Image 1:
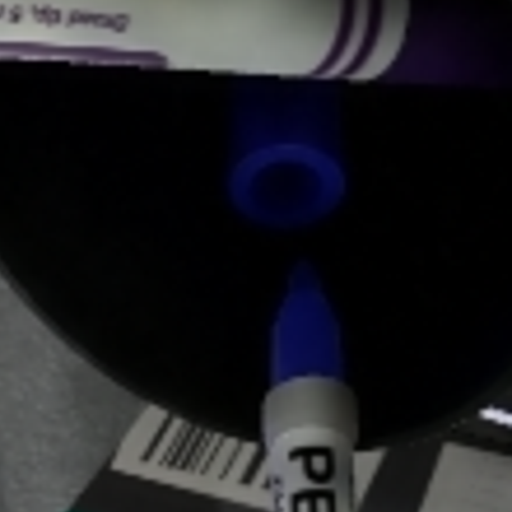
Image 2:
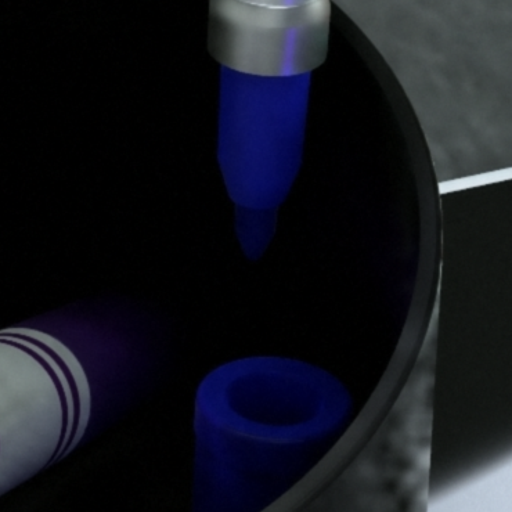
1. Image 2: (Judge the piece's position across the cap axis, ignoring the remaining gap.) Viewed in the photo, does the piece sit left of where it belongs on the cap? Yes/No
Yes
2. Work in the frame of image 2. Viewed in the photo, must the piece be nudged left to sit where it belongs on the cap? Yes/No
No
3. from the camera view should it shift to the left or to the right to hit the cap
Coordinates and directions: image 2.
to the right
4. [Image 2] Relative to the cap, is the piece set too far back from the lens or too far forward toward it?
Too far back from the lens, 1 mm.
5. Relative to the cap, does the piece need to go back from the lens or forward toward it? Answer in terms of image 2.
Forward toward the lens, 1 mm.
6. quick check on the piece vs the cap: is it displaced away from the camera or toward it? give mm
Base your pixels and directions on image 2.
away from the camera, 1 mm
